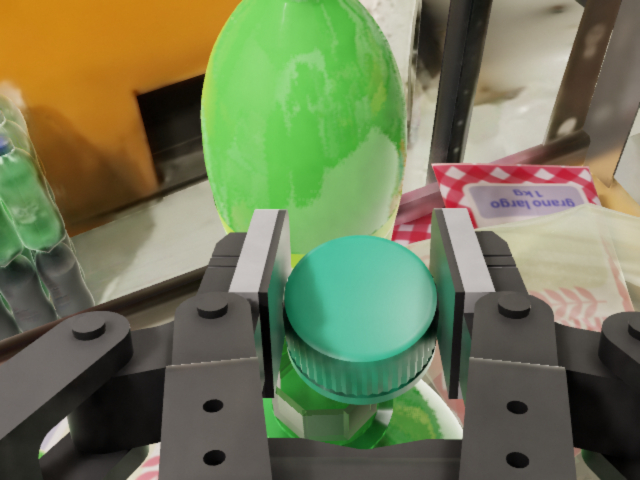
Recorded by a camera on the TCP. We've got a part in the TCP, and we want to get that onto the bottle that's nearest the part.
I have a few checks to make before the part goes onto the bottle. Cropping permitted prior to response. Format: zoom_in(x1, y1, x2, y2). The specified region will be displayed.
zoom_in(180, 180, 480, 480)
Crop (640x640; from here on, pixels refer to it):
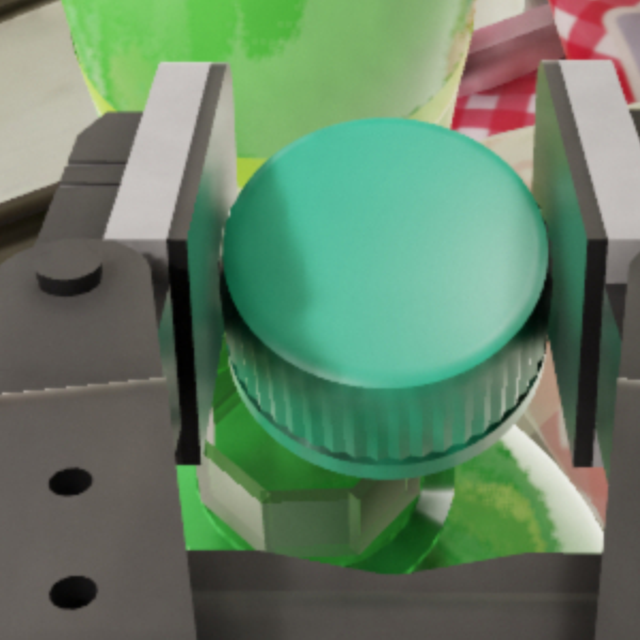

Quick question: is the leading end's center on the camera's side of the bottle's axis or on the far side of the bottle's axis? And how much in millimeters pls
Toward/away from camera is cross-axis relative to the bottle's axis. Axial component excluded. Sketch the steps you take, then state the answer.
Leading end at (385, 333), bottle at (305, 398)
Gap along the axis ≈ 15.3 mm
Pushed straight on, it lands at (383, 414)
Its miss has a component of 16.2 px towards the camera
Scale that way ≈ 8.17 px/mm
Offset = 16.2 / 8.17 = 2.0 mm
=> camera's side, 2.0 mm

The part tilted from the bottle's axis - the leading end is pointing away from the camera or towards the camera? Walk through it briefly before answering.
If it were straight, the part would be seen about 34° from end-on
It's seen about 31° from end-on
Its tail end leans 34 - 31 = 3° towards the camera, so its leading end points away from the camera
=> away

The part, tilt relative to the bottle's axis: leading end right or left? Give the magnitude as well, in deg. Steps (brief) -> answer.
Leading end at (385, 333)
10 mm back along its center line: (385, 278)
If it were straight, that would be at (387, 274)
The difference has a component of 2.4 px left
At about 10.64 px/mm, that's 2.4 / 10.64 = 0.2 mm
Its tail end leans asin(0.2 / 10) = 1° that way, so its leading end points right
=> right, 1°

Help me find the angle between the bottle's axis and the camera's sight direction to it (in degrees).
31°

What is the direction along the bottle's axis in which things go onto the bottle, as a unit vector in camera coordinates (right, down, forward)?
[0.03, 0.65, 0.76]

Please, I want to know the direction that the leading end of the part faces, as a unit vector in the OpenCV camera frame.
[0.05, 0.62, 0.79]
